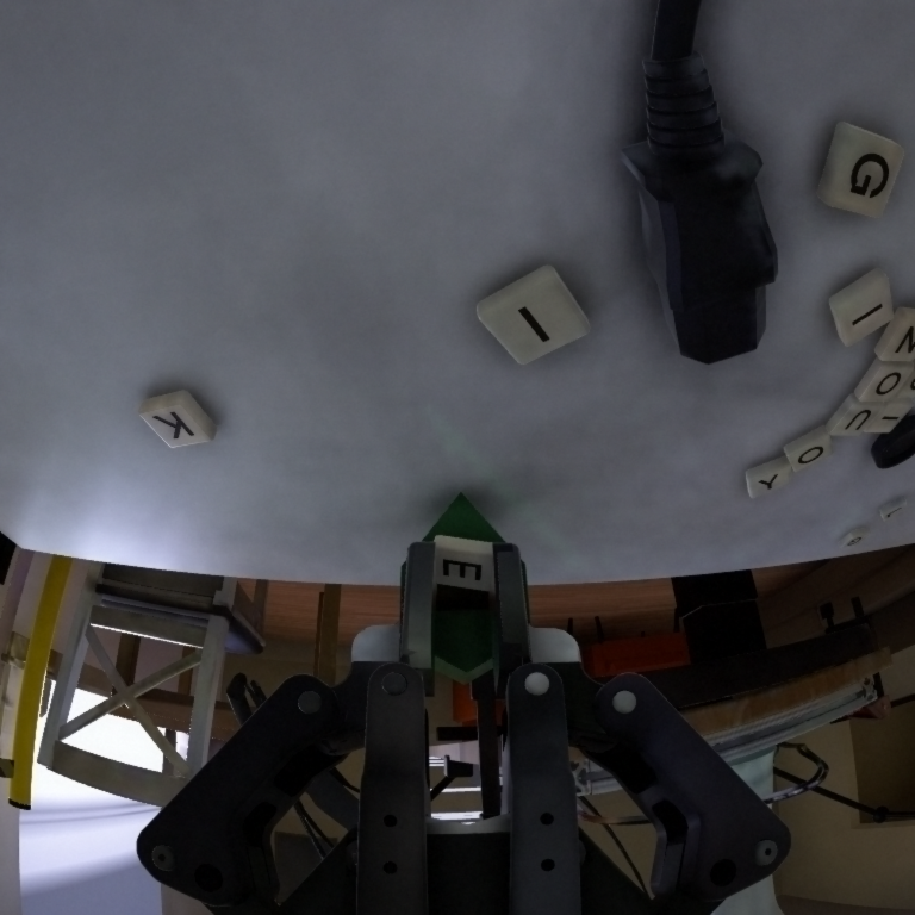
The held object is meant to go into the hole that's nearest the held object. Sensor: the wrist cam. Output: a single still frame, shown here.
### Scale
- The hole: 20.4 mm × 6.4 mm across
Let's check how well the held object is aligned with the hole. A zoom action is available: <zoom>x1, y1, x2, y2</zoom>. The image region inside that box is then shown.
<zoom>410, 510, 530, 630</zoom>
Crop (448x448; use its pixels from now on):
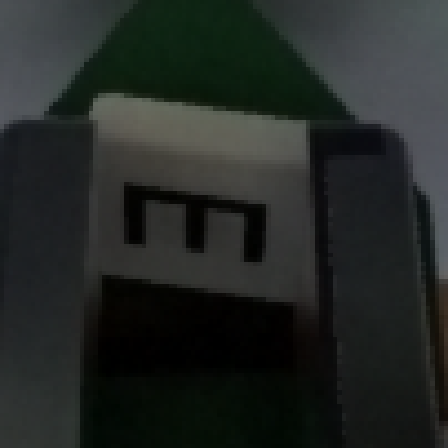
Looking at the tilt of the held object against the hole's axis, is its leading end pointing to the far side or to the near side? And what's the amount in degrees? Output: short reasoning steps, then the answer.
If it were straight, the held object would be seen about 20° from end-on
It's seen about 34° from end-on
Its back end leans 34 - 20 = 14° to the far side, so its leading end points to the near side
Answer: 14° to the near side
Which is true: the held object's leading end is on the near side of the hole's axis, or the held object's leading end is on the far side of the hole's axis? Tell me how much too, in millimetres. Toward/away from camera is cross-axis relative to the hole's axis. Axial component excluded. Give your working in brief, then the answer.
Leading end at (206, 271), hole at (204, 332)
Gap along the axis ≈ 2.8 mm
Pushed straight in, it lands at (205, 282)
Its miss has a component of 50.3 px to the far side
Scale that way ≈ 11.33 px/mm
Offset = 50.3 / 11.33 = 4.4 mm
Answer: 4.4 mm to the far side
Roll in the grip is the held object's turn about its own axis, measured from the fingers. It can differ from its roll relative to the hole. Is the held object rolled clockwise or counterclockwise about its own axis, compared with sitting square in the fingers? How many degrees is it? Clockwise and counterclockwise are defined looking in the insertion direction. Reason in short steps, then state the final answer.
Across its leading end, its midline runs from (94, 253) to (320, 287)
Square in the fingers, that would run from (91, 270) to (321, 270)
So it's rolled about 11° clockwise
Answer: 11° clockwise
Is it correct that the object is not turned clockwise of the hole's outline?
No
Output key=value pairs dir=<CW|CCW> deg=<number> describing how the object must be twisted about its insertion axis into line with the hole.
dir=CCW deg=12
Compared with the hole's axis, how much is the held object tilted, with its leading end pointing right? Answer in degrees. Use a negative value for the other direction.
+1
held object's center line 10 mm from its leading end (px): (209, 199)
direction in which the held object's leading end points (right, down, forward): [-0.01, 0.76, 0.66]
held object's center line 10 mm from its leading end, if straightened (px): (210, 228)
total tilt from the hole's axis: 14°
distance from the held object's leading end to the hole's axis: 4.4 mm
